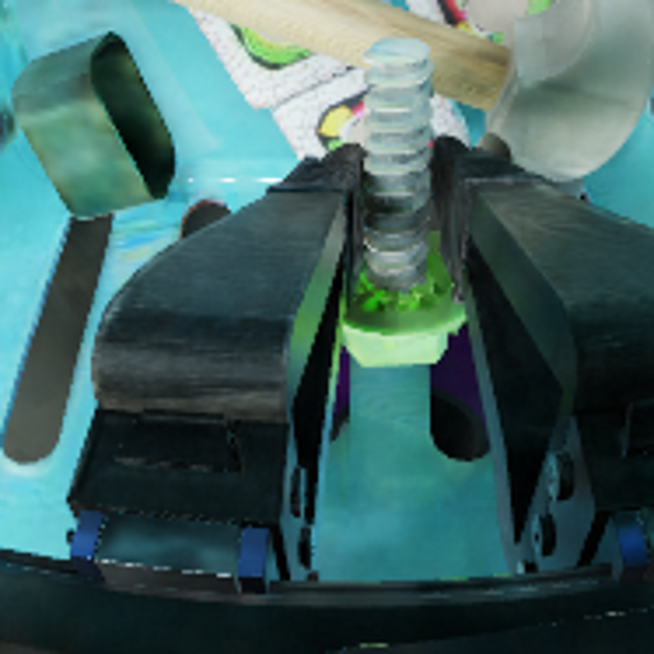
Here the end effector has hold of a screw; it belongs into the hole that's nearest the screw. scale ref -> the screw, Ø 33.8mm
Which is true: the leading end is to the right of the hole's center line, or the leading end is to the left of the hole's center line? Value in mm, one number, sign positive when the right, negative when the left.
-3

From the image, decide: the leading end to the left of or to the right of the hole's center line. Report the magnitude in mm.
3 mm left

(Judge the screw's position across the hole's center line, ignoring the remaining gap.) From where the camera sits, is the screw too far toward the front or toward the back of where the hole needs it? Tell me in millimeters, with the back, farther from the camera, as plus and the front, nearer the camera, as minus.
-14 mm

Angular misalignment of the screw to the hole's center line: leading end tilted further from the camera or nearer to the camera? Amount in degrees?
2.3° nearer

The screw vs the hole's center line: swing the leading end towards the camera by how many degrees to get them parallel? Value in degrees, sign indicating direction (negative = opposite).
-2.3

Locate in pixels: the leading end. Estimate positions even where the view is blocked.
(395, 325)

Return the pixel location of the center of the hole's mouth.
(407, 442)

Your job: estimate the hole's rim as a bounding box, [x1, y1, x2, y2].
[337, 392, 477, 497]

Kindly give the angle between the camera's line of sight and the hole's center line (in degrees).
37.6

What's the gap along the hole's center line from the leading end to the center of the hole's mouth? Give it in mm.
57 mm

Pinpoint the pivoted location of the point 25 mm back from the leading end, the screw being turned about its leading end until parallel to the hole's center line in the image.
(395, 225)

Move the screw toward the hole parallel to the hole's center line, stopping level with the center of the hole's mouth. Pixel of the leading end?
(393, 485)
